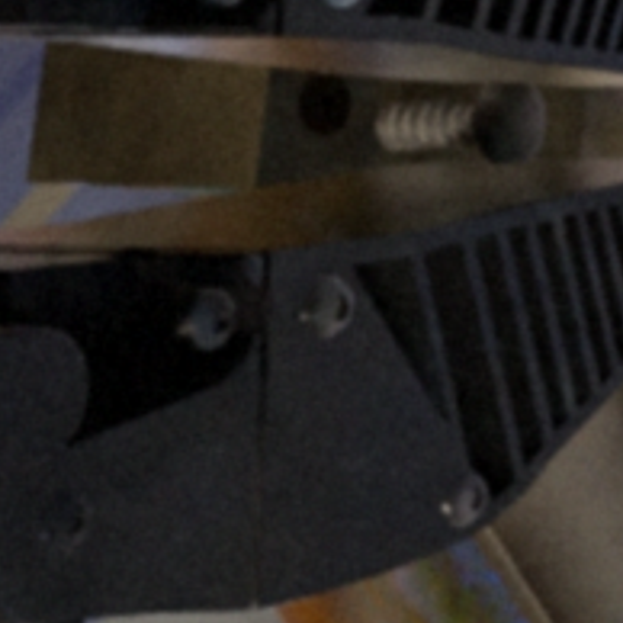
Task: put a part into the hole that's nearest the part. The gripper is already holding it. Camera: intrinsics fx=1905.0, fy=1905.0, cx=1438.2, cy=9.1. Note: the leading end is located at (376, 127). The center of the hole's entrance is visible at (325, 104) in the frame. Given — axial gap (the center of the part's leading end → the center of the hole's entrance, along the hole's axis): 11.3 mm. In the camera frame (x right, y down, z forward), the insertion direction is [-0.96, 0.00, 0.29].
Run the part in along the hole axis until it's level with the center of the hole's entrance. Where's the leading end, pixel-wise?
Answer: (282, 125)
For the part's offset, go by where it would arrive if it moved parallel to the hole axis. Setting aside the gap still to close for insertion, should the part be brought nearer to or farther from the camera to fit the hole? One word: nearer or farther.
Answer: farther
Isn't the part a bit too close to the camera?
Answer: Yes
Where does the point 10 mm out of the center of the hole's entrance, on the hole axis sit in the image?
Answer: (406, 105)
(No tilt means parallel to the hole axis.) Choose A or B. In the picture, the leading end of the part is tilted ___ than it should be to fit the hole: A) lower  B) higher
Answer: A
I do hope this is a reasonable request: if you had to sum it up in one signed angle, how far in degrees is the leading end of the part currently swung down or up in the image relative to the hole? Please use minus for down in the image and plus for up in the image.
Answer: -3.4°
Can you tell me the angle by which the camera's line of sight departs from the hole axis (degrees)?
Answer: 43.0°
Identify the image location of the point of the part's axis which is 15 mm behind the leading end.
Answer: (518, 120)
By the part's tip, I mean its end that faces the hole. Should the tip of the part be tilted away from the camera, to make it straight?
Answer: Yes
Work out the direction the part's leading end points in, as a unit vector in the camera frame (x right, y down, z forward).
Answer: [-0.98, 0.05, 0.19]
